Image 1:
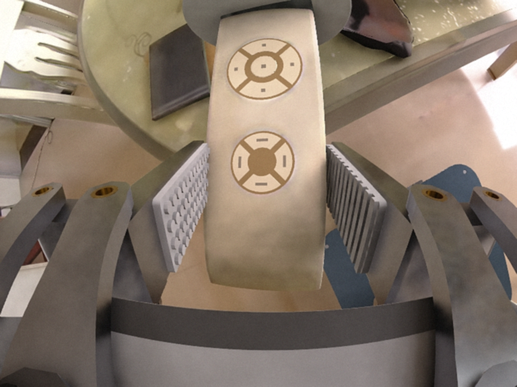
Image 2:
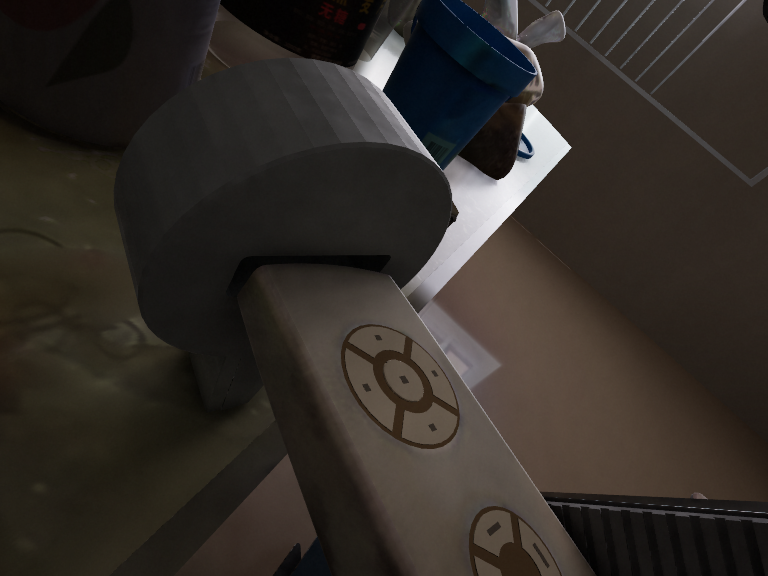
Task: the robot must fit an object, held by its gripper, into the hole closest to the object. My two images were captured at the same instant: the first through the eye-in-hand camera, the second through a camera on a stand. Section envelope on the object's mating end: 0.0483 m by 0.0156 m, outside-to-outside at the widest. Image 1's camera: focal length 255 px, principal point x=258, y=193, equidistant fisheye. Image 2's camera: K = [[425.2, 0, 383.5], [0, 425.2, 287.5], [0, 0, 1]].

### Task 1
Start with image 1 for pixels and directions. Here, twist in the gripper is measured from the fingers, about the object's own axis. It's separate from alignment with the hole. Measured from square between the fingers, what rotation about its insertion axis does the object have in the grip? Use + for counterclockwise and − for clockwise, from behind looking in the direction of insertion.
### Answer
10°
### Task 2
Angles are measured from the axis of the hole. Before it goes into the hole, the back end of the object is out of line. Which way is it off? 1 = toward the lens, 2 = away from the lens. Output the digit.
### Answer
1
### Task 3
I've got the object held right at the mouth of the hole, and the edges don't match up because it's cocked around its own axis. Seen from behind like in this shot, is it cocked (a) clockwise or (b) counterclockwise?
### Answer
a
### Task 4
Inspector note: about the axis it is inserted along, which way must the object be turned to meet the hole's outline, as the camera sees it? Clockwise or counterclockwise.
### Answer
counterclockwise
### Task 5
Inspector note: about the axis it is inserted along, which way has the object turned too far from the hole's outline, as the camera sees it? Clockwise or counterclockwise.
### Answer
clockwise
